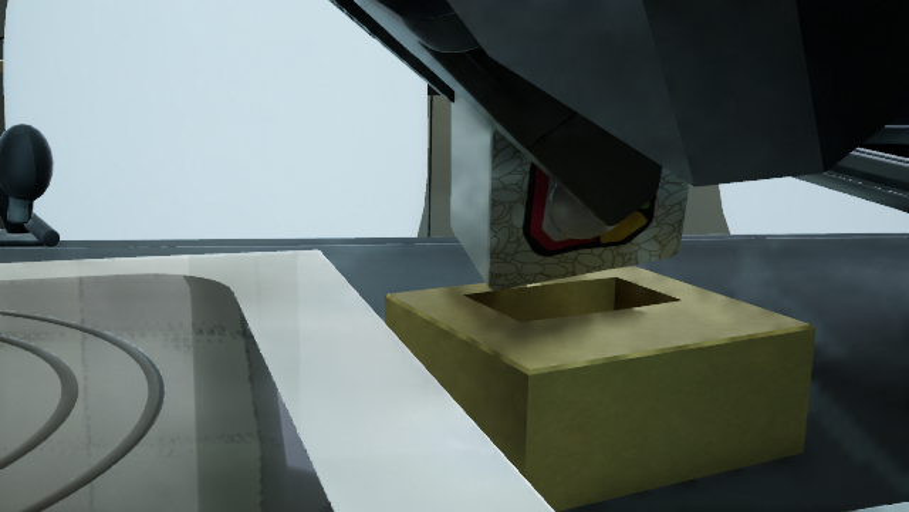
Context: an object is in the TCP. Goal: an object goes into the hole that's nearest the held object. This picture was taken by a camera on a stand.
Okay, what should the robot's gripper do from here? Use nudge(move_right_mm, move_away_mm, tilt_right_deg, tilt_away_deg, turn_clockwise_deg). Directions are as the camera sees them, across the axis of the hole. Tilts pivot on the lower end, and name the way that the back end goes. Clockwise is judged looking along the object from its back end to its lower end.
nudge(2.2, 10.9, -1, 20, -10)
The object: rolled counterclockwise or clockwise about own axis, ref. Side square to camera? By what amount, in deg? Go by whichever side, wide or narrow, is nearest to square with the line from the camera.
Counterclockwise, 26°
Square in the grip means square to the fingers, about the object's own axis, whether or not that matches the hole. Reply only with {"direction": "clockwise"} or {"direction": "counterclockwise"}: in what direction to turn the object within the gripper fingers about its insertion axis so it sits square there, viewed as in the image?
{"direction": "counterclockwise"}
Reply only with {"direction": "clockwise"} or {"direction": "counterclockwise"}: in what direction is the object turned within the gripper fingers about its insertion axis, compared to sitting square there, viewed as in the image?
{"direction": "clockwise"}
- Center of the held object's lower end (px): (563, 245)
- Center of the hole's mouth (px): (572, 297)
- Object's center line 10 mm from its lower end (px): (566, 196)
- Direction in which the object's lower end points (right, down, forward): [0.00, 0.84, 0.54]
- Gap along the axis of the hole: 12 mm
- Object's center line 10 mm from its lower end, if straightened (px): (565, 190)
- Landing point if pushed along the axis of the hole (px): (559, 311)
